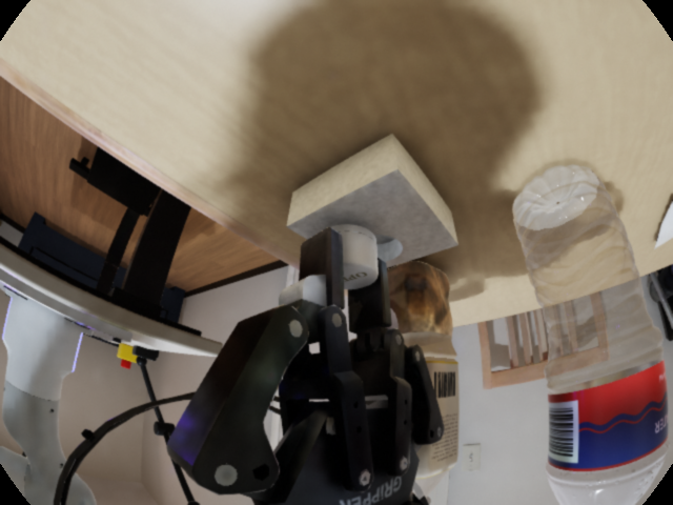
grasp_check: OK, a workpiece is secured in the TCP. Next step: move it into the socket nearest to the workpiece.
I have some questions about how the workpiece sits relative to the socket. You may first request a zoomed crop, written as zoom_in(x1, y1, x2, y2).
zoom_in(250, 140, 440, 330)
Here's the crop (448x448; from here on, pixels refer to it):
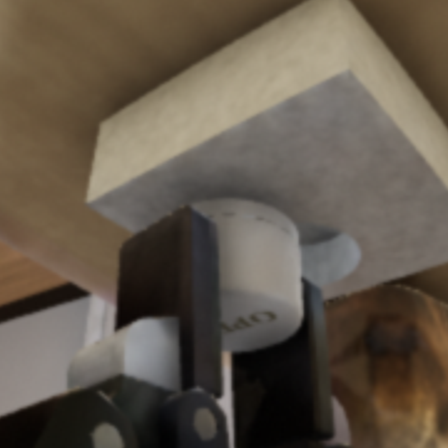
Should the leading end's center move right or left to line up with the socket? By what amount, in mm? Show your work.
Leading end at [227, 240], socket at [294, 258]
Gap along the axis ≈ 2.9 mm
Pushed straight in, it lands at [227, 229]
Its miss has a component of 66.6 px left
Scale that way ≈ 4.34 px/mm
Offset = 66.6 / 4.34 = 15.3 mm
So: 15.3 mm right
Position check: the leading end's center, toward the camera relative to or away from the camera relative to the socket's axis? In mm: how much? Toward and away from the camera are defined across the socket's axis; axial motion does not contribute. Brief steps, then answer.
Leading end at [227, 240], socket at [294, 258]
Gap along the axis ≈ 2.9 mm
Pushed straight in, it lands at [227, 229]
Its miss has a component of 29.2 px toward the camera
Scale that way ≈ 2.23 px/mm
Offset = 29.2 / 2.23 = 13.1 mm
So: 13.1 mm toward
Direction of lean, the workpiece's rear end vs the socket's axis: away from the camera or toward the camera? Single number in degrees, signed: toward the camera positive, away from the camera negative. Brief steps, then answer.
If it were straight, the workpiece would be seen about 59° from end-on
It's seen about 56° from end-on
Its rear end leans 59 - 56 = 3° toward the camera, so its leading end points away from the camera
So: 3
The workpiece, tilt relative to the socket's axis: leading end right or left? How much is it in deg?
3° left
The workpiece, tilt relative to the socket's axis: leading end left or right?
Left
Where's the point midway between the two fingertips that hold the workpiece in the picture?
[225, 262]
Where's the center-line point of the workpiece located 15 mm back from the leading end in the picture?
[228, 299]
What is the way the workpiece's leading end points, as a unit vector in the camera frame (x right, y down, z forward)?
[0.00, -0.85, 0.52]
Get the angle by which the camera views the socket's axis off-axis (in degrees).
60
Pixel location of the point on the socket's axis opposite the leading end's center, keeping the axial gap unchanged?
[294, 269]
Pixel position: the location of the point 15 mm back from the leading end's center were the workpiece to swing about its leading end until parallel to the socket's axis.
[224, 301]
